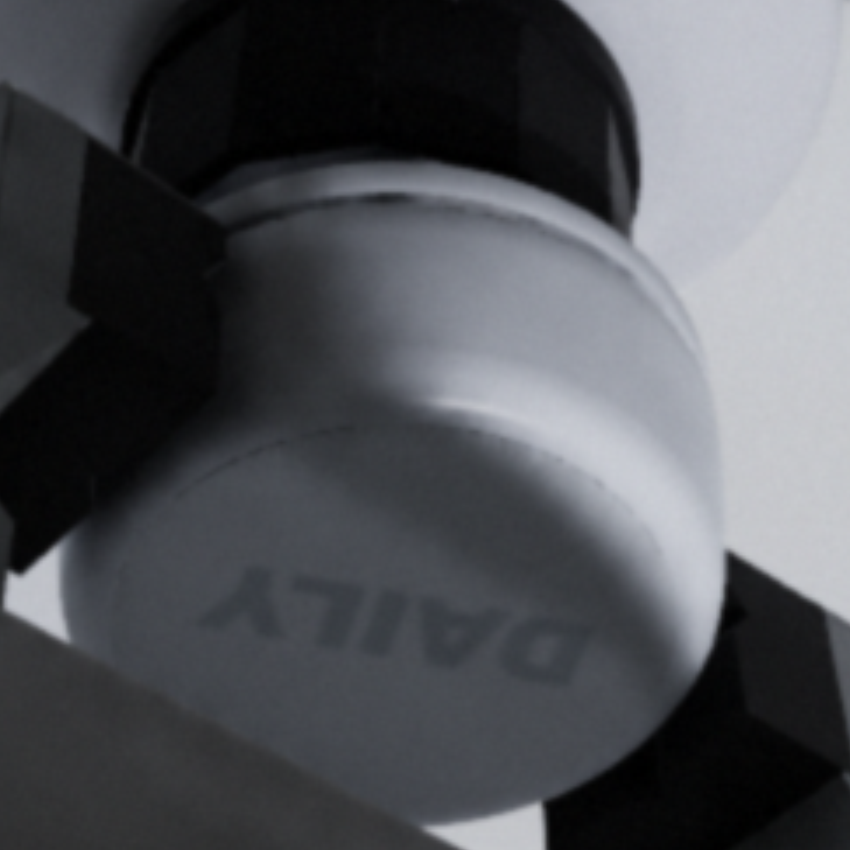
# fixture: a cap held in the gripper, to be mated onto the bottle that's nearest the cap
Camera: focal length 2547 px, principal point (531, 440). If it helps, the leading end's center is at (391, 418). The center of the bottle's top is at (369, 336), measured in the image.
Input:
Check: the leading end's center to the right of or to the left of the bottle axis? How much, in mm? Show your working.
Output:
Leading end at (391, 418), bottle at (369, 336)
Gap along the axis ≈ 7.1 mm
Pushed straight on, it lands at (397, 339)
Its miss has a component of 28.0 px to the right
Scale that way ≈ 15.48 px/mm
Offset = 28.0 / 15.48 = 1.8 mm
Answer: Right, 1.8 mm
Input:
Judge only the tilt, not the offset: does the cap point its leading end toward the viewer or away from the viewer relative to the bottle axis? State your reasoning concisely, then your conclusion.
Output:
If it were straight, the cap would be seen about 46° from end-on
It's seen about 41° from end-on
Its rear end leans 46 - 41 = 5° toward the viewer, so its leading end points away from the viewer
Answer: Away
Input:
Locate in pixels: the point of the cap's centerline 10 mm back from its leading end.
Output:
(393, 528)
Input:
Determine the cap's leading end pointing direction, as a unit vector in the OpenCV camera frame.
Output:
[-0.05, -0.67, 0.74]
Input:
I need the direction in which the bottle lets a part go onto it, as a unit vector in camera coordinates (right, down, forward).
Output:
[0.01, -0.72, 0.70]
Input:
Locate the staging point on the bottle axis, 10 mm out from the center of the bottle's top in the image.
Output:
(359, 447)
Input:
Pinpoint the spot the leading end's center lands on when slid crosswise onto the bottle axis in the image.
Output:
(362, 414)
